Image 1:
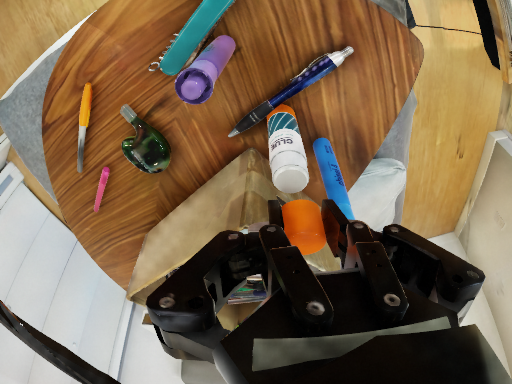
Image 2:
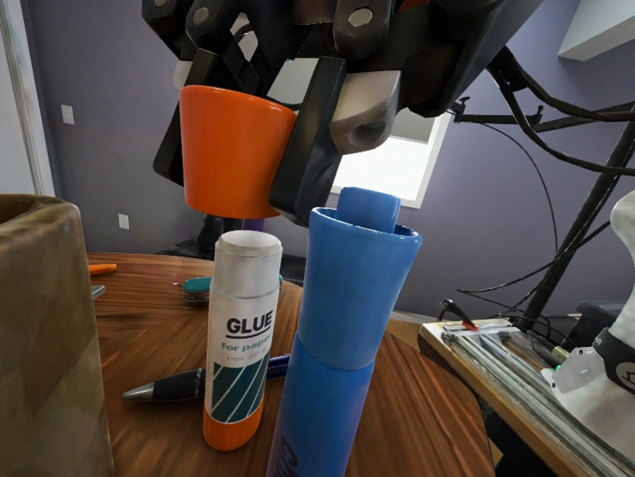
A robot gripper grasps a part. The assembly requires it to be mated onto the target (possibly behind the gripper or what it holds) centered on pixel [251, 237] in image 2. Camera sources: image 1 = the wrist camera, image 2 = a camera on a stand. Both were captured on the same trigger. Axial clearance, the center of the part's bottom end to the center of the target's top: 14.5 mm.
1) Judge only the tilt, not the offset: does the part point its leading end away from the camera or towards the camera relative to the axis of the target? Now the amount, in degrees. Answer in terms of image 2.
Away, 6 deg

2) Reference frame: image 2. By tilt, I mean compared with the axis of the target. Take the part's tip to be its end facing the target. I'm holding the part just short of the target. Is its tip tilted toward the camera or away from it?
Away from the camera.

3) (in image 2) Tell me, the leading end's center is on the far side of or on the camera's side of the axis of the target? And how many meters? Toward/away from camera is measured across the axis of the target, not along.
Camera's side, 0.0141 m

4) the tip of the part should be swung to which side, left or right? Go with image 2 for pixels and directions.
left

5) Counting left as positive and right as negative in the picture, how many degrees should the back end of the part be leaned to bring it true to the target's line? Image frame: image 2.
-2°
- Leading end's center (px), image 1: [299, 212]
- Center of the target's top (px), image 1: [291, 181]
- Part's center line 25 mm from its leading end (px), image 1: [303, 245]
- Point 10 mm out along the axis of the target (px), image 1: [292, 192]
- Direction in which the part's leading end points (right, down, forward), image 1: [-0.01, -0.75, 0.66]
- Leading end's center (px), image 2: [240, 203]
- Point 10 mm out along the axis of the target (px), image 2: [254, 211]
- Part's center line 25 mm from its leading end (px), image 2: [242, 104]
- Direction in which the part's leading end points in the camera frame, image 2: [-0.16, 0.91, 0.37]
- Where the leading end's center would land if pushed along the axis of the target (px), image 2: [237, 250]
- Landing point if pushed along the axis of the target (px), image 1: [296, 197]
